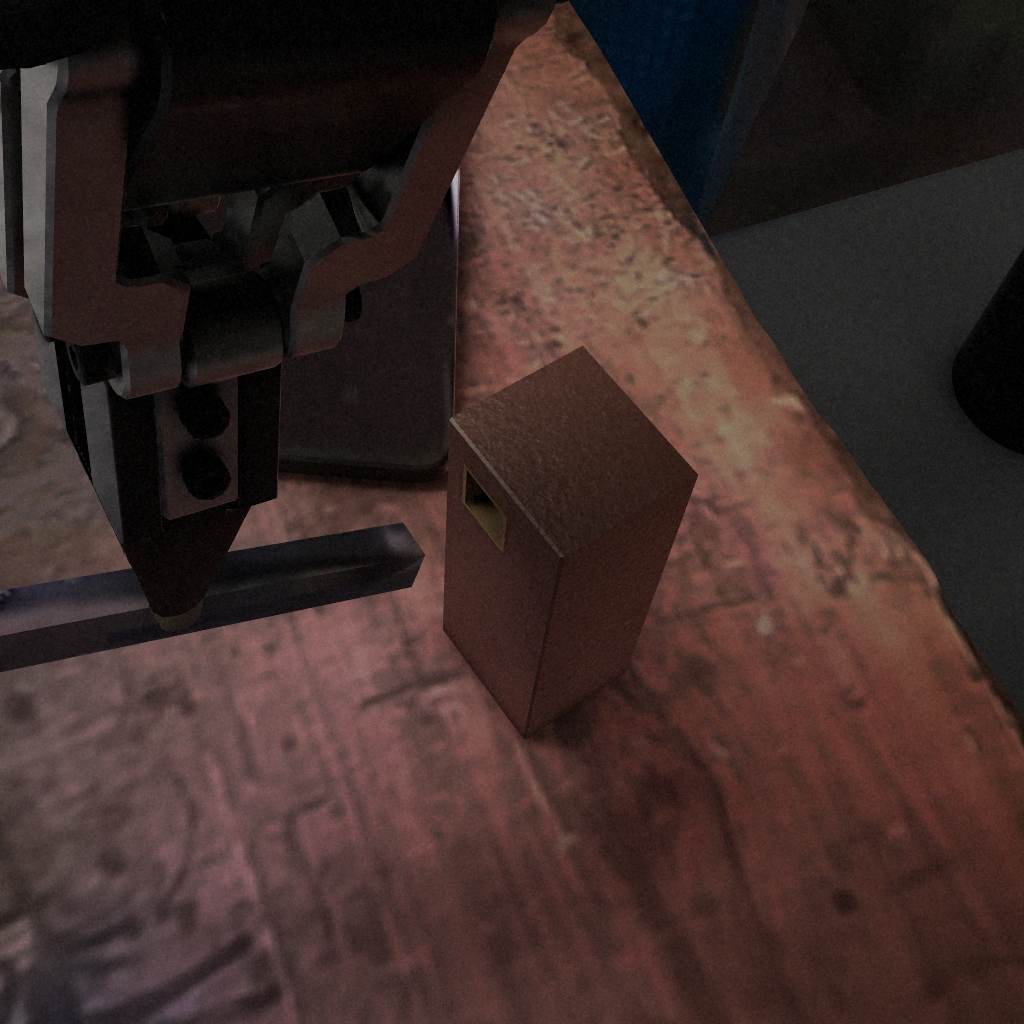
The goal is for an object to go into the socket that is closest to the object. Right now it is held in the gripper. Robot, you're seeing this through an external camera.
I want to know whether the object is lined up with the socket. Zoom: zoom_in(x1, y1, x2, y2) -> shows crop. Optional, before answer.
zoom_in(210, 400, 580, 770)
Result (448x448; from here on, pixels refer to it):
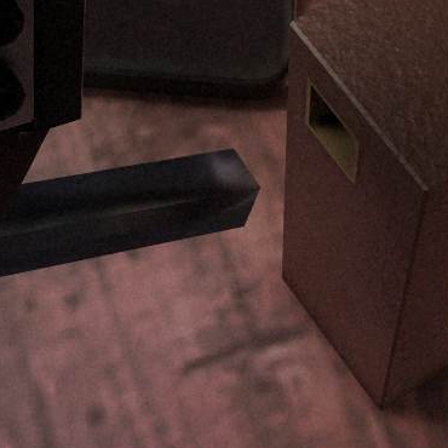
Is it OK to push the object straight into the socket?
No. Swing the object's rear end 17 degrees down in the image and 19 degrees farther from the camera, pivoting on its leading end. Roll it 7 degrees clockwise, as seen from its rear end. Then push it straight in.
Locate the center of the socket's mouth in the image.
(331, 132)
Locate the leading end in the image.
(239, 187)
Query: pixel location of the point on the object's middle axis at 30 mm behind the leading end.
(45, 223)
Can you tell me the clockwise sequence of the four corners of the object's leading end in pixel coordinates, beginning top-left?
(234, 148), (260, 187), (244, 226), (218, 187)
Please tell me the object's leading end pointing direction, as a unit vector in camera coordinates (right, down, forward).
[0.79, -0.14, 0.60]
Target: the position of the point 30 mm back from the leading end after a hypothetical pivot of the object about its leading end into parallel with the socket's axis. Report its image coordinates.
(53, 295)
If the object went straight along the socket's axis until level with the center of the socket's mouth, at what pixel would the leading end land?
(332, 133)
